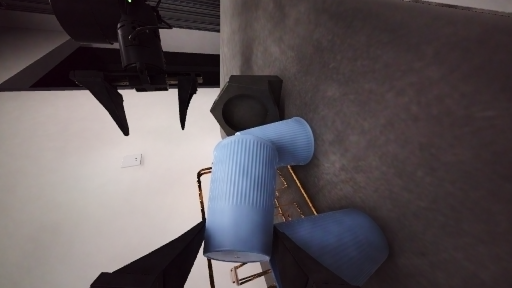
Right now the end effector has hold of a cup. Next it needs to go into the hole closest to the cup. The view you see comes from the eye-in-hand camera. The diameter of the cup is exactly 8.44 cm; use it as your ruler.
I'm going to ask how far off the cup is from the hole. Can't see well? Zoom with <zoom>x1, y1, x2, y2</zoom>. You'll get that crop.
<zoom>120, 48, 360, 288</zoom>
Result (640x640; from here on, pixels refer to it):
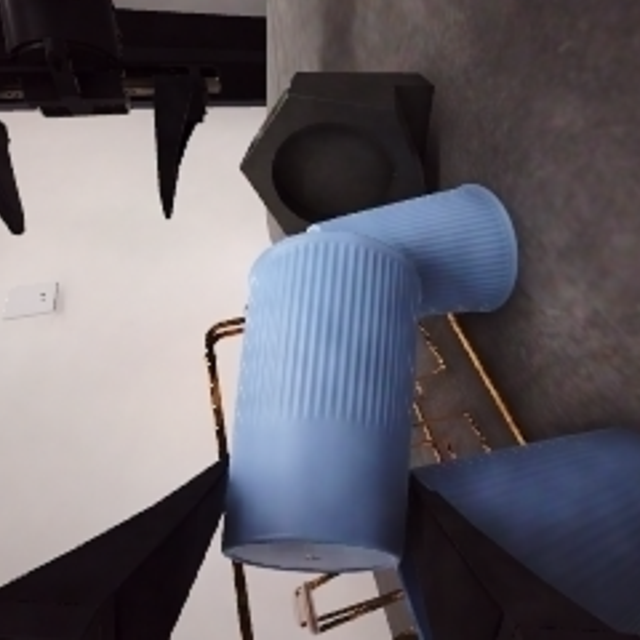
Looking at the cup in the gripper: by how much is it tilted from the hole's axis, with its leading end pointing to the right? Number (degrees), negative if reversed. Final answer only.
-1
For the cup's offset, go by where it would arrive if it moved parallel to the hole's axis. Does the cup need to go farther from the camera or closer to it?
Farther from the camera, by 7.8 mm.
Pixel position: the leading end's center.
(335, 292)
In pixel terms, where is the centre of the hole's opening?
(333, 180)
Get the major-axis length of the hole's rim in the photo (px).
124
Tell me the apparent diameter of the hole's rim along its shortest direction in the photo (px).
105
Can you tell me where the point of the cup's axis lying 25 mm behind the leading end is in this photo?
(331, 335)
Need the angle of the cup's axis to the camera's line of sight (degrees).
51
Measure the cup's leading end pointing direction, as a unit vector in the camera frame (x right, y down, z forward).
[0.02, -0.71, 0.70]
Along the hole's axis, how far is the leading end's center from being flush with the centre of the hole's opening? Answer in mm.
Hard to tell at this size: probably 89 to 120 mm. A closer look would help.
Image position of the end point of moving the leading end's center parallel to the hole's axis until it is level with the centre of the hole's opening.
(348, 172)
